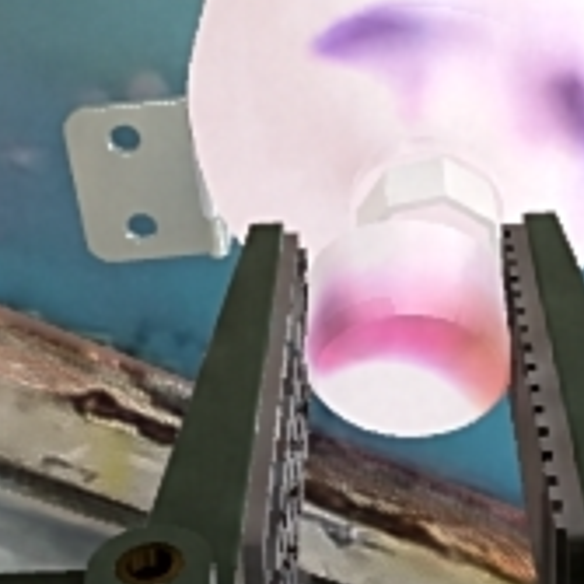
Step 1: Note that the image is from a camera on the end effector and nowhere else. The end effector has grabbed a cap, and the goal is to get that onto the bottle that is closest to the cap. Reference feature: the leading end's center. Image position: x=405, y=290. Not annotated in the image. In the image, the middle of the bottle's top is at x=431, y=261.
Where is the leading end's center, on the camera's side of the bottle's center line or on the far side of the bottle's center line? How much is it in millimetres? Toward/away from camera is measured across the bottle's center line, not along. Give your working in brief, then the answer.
Leading end at x=405, y=290, bottle at x=431, y=261
Gap along the axis ≈ 12.3 mm
Pushed straight on, it lands at x=403, y=244
Its miss has a component of 18.7 px towards the camera
Scale that way ≈ 5.91 px/mm
Offset = 18.7 / 5.91 = 3.2 mm
Final answer: Camera's side, 3.2 mm

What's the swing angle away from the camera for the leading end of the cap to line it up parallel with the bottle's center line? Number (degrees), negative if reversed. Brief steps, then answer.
If it were straight, the cap would be seen about 32° from end-on
It's seen about 46° from end-on
Its rear end leans 46 - 32 = 14° away from the camera, so its leading end points towards the camera
Final answer: 14

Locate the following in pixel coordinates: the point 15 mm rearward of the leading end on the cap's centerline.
x=408, y=373

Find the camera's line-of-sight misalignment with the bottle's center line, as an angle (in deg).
31°
